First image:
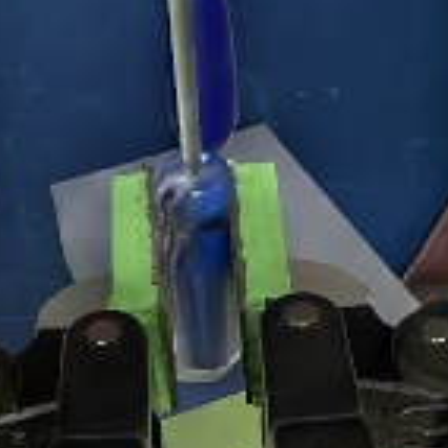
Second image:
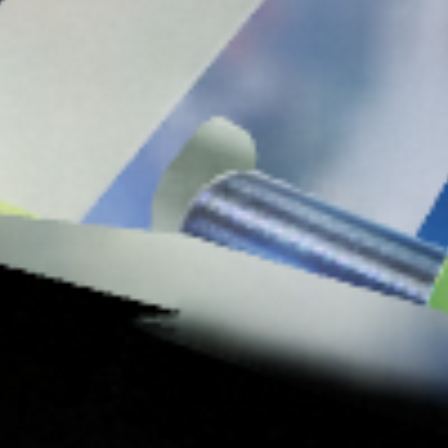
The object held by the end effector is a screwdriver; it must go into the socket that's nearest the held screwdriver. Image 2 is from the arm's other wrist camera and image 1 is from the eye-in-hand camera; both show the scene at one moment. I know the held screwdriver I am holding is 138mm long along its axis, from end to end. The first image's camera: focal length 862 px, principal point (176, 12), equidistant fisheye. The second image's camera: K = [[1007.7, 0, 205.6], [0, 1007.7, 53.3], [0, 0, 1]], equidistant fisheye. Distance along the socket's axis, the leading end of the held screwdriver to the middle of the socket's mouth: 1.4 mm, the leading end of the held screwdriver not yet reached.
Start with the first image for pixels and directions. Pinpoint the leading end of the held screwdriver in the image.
(206, 347)
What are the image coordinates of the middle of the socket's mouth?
(197, 349)
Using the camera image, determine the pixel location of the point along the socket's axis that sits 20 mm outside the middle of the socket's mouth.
(193, 290)
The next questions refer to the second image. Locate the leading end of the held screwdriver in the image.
(212, 231)
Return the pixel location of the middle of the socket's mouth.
(205, 207)
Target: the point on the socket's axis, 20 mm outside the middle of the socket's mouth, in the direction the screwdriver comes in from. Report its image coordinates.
(377, 267)
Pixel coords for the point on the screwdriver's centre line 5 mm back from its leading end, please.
(248, 248)
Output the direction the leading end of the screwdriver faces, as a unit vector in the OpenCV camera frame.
[-0.72, -0.24, 0.66]
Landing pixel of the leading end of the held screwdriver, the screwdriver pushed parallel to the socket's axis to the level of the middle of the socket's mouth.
(201, 227)
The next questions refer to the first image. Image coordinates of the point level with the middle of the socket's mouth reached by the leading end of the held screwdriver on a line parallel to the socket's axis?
(206, 351)
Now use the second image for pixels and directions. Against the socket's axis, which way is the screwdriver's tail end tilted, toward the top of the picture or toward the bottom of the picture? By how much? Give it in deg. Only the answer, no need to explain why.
5° down
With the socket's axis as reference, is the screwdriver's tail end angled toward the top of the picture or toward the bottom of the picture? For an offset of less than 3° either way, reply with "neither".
down
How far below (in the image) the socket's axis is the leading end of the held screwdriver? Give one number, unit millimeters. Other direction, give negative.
2
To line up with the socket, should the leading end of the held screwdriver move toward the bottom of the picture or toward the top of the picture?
up
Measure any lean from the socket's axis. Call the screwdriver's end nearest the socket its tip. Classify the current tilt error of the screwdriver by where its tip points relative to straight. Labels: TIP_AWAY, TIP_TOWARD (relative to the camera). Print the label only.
TIP_AWAY
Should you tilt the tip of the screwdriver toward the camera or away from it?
toward
